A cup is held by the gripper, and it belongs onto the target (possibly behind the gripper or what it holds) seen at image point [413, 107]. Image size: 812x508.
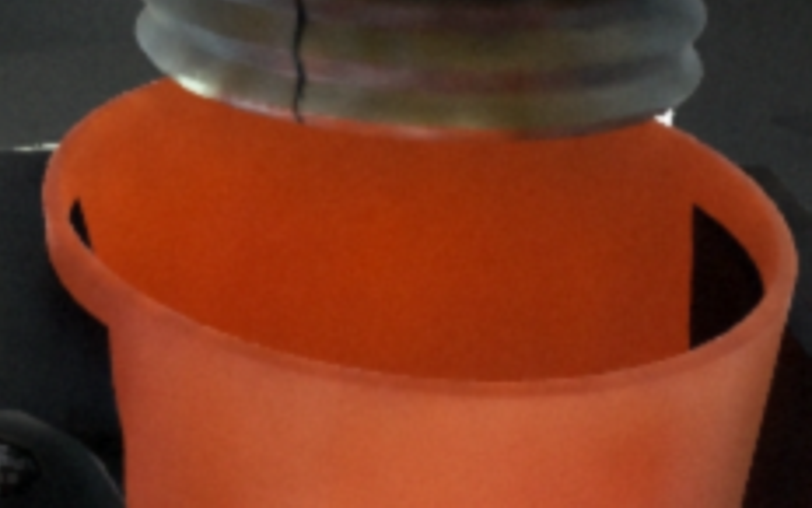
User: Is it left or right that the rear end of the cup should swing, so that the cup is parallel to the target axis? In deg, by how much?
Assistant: Right, 0.7°
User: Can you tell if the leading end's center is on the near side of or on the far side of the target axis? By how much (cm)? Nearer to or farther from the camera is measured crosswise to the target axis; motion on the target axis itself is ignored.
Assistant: Near side, 0.31 cm
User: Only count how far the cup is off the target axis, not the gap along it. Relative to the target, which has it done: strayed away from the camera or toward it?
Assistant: toward
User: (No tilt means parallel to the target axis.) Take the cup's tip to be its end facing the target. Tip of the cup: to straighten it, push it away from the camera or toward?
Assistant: Away
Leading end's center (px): (408, 192)
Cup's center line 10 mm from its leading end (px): (398, 352)
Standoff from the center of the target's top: 0.40 cm
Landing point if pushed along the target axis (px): (412, 123)
